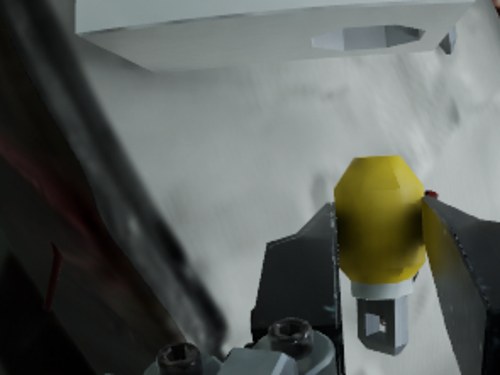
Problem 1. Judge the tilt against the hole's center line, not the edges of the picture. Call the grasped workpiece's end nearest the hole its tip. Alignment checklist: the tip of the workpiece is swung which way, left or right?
right
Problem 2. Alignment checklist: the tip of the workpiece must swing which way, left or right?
left
